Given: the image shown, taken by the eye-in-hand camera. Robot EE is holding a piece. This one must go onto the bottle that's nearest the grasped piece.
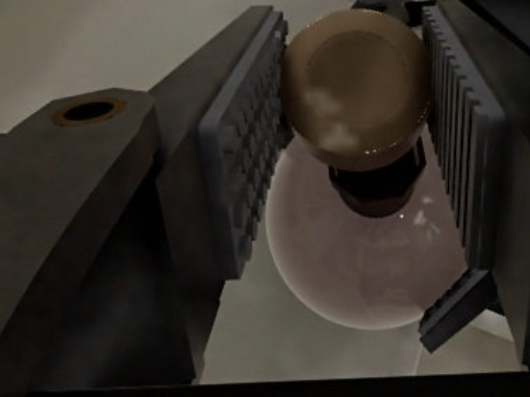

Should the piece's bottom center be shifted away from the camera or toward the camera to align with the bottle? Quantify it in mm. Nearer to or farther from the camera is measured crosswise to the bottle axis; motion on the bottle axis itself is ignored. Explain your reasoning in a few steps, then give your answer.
Bottom at x=358, y=102, bottle at x=375, y=151
Gap along the axis ≈ 14.3 mm
Pushed straight on, it lands at x=360, y=124
Its miss has a component of 28.0 px away from the camera
Scale that way ≈ 4.14 px/mm
Offset = 28.0 / 4.14 = 6.8 mm
Answer: toward, 6.8 mm
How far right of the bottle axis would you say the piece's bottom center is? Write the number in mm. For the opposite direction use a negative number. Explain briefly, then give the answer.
Bottom at x=358, y=102, bottle at x=375, y=151
Gap along the axis ≈ 14.3 mm
Pushed straight on, it lands at x=360, y=124
Its miss has a component of 13.3 px left
Scale that way ≈ 4.3 px/mm
Offset = 13.3 / 4.3 = 3.1 mm
Answer: -3.1
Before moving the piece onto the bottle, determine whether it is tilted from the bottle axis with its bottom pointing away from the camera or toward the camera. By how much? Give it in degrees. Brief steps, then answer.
If it were straight, the piece would be seen about 21° from end-on
It's seen about 19° from end-on
Its upper end leans 21 - 19 = 2° toward the camera, so its bottom points away from the camera
Answer: away, 2°
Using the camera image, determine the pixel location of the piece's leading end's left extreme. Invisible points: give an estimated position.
x=288, y=107
